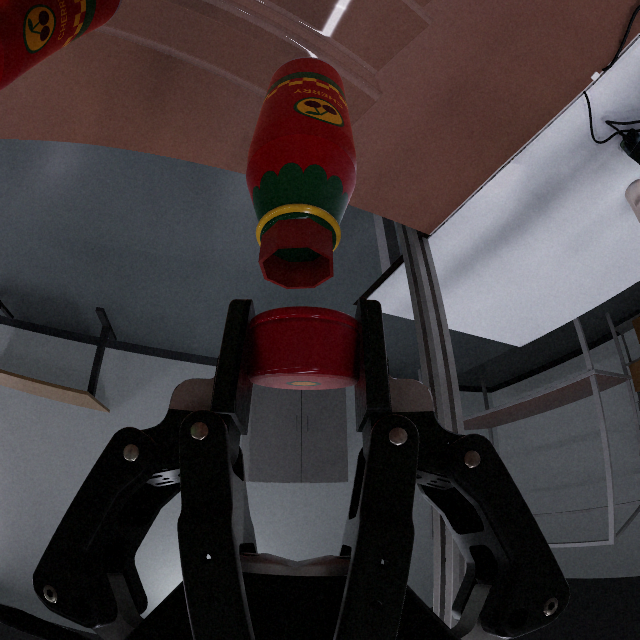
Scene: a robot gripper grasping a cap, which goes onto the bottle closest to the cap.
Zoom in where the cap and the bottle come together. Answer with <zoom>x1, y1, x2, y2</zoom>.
<zoom>180, 150, 420, 390</zoom>
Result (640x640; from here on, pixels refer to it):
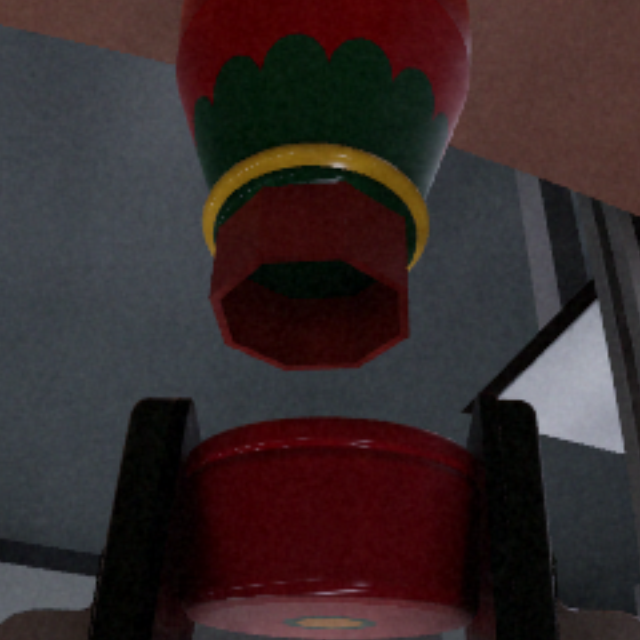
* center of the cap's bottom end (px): (332, 468)
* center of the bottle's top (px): (311, 317)
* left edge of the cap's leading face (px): (185, 464)
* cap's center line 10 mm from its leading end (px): (331, 548)
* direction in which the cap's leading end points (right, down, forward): [0.00, -0.94, 0.33]
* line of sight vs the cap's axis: 71.5°
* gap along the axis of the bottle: 29 mm
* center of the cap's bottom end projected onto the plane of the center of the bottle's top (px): (335, 282)
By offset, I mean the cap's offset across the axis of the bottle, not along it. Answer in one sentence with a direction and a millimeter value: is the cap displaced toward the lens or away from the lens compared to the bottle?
It is displaced 8 mm toward the lens.
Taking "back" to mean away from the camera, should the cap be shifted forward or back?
back
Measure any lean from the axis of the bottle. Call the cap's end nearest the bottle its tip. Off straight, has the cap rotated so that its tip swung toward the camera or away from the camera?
Toward the camera
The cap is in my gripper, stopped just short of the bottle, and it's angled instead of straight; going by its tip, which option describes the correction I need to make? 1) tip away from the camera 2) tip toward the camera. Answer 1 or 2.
1
